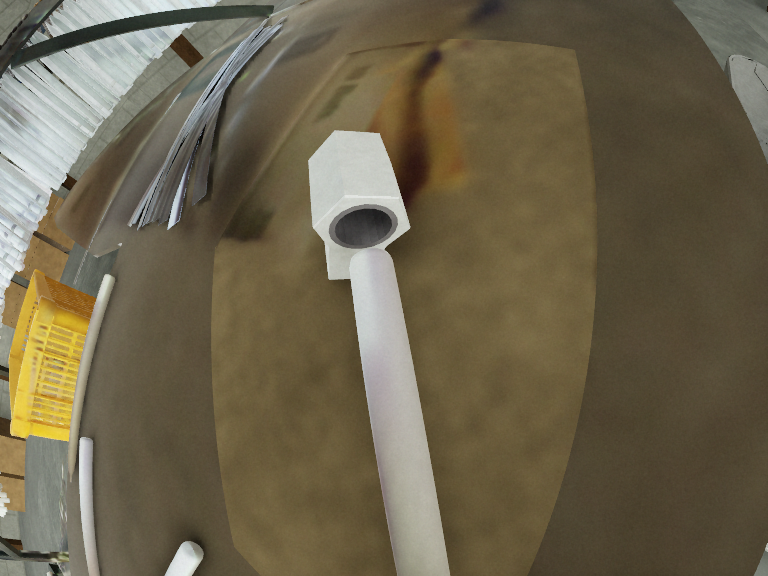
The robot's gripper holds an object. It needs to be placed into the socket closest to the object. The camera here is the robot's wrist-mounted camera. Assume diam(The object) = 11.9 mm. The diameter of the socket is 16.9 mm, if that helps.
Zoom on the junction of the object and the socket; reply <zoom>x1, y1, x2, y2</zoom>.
<zoom>230, 110, 540, 420</zoom>
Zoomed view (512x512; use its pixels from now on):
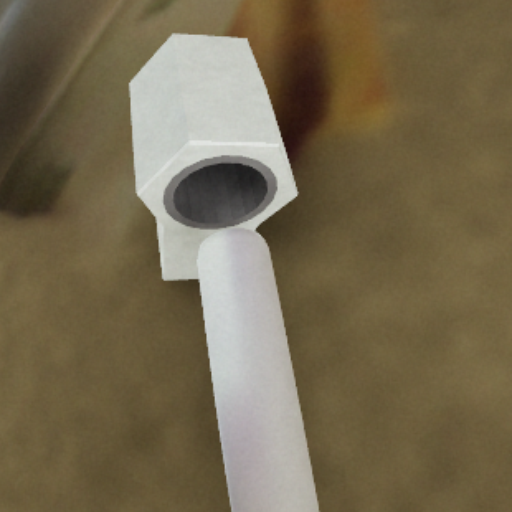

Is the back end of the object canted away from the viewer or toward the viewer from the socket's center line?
toward

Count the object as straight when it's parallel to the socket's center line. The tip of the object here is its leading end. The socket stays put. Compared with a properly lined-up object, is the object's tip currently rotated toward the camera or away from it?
The tip is rotated 2° away from the camera.

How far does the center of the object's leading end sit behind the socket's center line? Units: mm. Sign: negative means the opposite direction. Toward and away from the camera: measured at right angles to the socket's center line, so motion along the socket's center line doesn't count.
-0.6

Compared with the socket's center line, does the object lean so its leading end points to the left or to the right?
right

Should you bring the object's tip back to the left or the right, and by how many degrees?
The left, 2°
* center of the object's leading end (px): (231, 244)
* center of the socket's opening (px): (220, 195)
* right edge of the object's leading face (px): (265, 239)
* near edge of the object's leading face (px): (227, 224)
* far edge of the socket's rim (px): (225, 222)
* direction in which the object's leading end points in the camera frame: [-0.15, -0.86, 0.50]
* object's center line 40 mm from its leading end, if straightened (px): (280, 489)
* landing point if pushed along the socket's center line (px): (221, 192)
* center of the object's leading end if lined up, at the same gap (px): (230, 247)
